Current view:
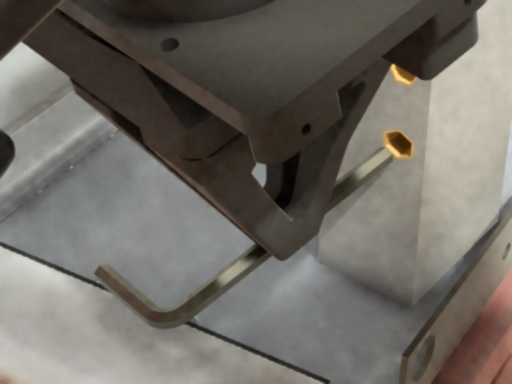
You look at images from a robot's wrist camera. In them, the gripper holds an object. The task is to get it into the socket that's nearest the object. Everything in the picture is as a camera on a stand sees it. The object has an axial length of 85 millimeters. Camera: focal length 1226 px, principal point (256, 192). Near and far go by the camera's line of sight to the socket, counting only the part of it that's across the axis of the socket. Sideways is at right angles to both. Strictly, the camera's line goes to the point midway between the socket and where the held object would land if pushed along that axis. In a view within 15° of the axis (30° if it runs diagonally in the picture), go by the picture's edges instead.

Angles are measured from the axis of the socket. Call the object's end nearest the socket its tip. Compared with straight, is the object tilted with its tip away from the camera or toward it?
It's tilted with its tip toward the camera.

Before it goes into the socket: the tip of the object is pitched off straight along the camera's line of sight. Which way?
Toward the lens

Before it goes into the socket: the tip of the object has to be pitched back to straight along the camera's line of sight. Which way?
Away from the lens

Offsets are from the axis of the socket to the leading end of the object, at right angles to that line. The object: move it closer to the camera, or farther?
Closer
